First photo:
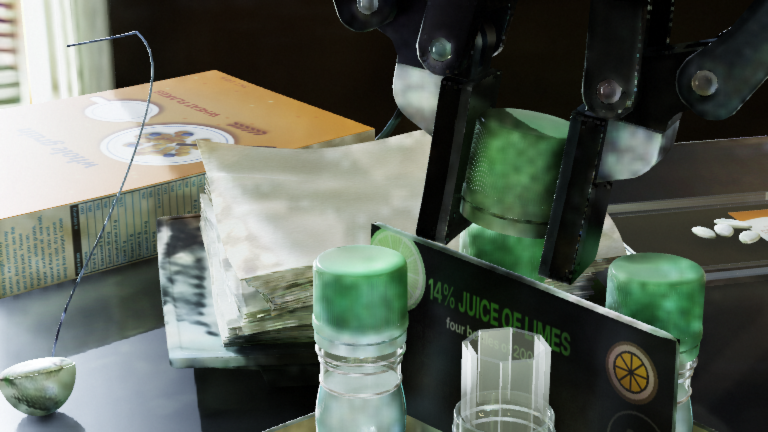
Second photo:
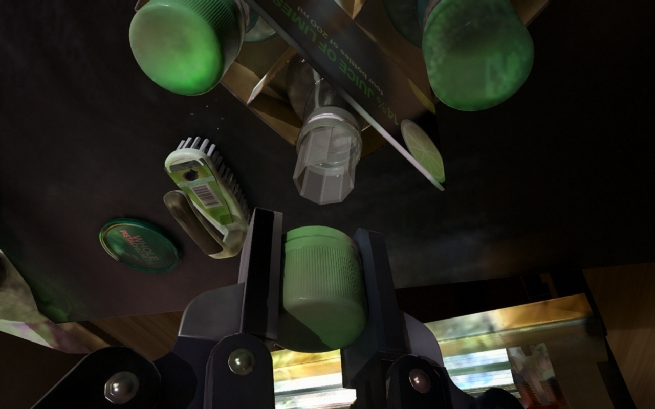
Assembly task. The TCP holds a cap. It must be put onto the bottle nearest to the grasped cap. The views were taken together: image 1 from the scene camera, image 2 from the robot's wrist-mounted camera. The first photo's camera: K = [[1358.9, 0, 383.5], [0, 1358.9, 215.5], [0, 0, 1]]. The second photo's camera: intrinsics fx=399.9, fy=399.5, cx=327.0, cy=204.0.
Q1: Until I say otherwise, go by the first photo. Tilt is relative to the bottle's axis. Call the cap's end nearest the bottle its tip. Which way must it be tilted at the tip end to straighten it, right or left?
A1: right
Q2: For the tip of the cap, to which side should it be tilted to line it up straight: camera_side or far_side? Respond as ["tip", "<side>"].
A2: ["tip", "far_side"]
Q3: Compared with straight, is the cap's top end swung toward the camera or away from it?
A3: The top end is swung away from the camera.
